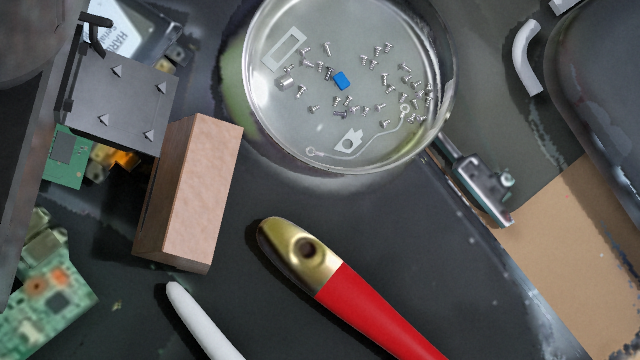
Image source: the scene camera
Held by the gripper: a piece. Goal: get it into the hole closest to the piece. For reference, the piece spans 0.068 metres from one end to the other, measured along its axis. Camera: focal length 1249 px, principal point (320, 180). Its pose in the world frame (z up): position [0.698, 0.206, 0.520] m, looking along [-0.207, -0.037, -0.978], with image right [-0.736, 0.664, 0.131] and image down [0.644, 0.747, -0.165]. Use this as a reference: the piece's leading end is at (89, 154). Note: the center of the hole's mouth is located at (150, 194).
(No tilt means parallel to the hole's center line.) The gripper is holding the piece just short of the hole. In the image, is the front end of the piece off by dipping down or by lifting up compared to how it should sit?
down
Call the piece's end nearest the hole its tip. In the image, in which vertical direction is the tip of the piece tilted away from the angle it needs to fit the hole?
Down
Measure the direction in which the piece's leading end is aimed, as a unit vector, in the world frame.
[-0.52, 0.77, -0.38]
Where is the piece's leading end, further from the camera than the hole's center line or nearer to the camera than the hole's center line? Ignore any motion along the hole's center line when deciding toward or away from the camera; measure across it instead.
further
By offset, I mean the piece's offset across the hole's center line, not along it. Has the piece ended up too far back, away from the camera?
Yes
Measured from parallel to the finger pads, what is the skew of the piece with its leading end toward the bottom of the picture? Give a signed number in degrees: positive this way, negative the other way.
1
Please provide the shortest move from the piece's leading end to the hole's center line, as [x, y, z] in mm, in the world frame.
[6.7, 6.6, 4.5]
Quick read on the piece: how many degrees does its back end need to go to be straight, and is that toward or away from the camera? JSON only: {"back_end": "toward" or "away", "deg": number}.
{"back_end": "away", "deg": 3}
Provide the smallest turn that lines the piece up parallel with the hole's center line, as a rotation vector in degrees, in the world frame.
[3, 2, 1]
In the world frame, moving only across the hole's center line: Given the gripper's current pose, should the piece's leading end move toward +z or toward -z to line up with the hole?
+z
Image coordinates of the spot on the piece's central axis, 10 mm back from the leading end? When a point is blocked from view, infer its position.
(65, 146)
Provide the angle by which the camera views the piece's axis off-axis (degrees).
74 deg
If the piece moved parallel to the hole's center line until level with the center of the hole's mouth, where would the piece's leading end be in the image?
(152, 173)
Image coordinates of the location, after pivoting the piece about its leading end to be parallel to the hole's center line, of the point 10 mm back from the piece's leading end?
(64, 146)
